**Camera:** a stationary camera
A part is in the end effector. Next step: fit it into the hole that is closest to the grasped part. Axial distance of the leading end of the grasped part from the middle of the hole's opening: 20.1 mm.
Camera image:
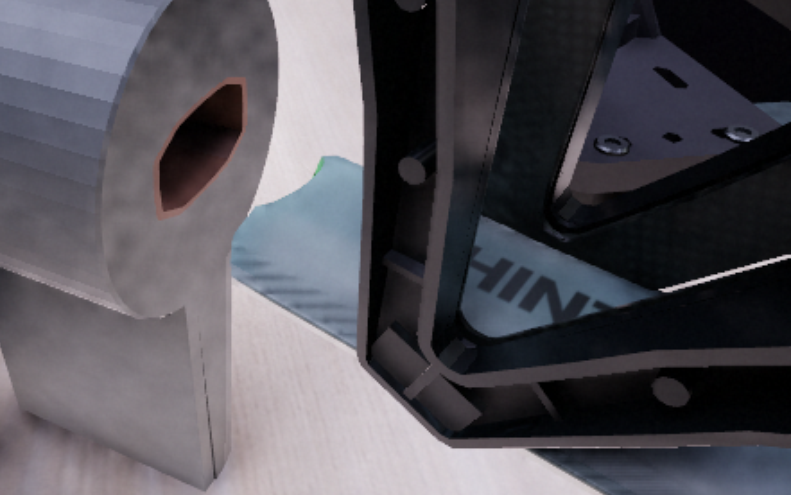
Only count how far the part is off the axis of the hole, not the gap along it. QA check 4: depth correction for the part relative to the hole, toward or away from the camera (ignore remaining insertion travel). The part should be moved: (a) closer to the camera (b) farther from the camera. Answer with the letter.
b

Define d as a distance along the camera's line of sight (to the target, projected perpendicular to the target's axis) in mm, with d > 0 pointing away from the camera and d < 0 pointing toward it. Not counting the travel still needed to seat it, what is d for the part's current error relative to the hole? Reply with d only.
-11.6

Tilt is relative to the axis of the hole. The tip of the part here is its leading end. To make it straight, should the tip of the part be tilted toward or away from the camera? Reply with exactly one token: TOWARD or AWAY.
TOWARD

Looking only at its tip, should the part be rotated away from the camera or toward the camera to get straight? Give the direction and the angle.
Toward the camera, 8°

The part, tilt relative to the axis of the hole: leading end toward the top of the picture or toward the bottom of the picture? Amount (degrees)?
9° up

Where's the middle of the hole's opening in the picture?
[204, 144]

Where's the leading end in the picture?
[287, 217]

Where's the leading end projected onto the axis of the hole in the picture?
[325, 176]

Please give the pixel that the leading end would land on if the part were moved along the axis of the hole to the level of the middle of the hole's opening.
[158, 179]

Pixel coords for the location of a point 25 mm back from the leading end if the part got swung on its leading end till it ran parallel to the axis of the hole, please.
[477, 272]

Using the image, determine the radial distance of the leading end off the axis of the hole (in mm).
13.4
